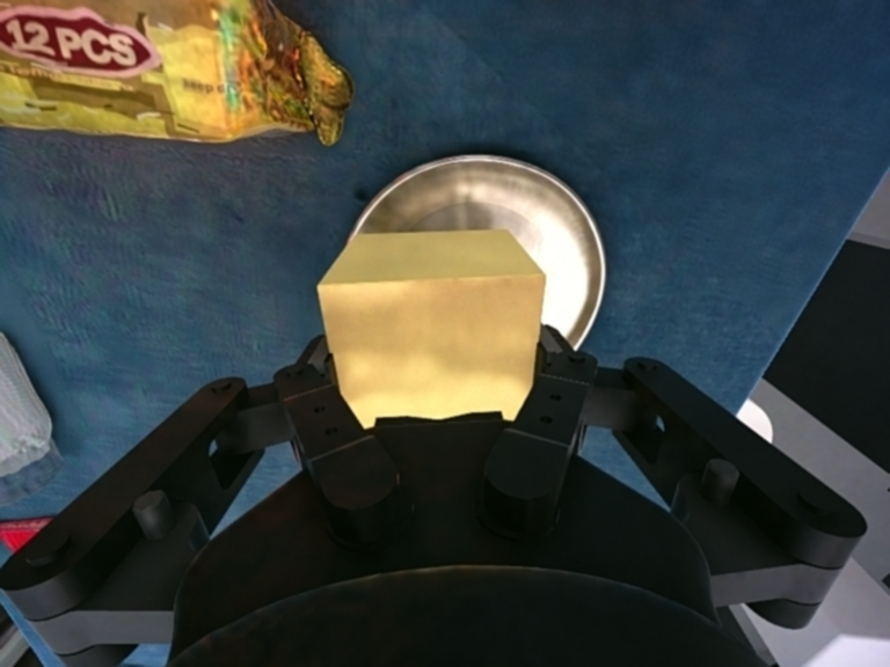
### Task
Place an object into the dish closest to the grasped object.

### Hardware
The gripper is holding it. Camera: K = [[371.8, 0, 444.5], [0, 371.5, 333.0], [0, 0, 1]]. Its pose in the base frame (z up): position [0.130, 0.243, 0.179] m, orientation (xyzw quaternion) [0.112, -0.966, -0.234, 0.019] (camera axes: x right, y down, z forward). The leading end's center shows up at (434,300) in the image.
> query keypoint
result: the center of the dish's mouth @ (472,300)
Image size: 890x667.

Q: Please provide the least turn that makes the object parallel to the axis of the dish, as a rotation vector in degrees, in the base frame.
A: [-1, 4, 0]

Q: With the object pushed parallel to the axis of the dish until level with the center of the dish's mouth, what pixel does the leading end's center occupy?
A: (434,298)

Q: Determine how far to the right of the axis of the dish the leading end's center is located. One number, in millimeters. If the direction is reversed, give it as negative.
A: -19

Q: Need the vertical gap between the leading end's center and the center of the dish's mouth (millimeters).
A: 3

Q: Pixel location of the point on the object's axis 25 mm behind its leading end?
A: (435,322)

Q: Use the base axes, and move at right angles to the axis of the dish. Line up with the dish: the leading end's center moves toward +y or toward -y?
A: -y

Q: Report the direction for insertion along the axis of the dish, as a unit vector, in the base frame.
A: [0.00, 0.00, -1.00]

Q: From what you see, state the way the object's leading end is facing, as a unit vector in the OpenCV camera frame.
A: [-0.05, -0.46, 0.89]

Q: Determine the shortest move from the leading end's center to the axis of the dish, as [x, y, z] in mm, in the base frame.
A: [-19.0, -3.4, 0.0]

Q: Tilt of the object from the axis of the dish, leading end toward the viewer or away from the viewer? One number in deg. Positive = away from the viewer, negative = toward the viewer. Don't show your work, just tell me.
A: 0

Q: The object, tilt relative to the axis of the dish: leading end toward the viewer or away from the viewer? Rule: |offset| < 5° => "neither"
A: neither

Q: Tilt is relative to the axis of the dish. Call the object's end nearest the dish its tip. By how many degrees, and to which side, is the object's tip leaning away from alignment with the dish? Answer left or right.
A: 4 degrees, left

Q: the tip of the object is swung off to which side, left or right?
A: left

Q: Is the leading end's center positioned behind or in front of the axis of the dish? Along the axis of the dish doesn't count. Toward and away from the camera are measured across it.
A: In front

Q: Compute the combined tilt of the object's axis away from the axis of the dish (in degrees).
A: 4
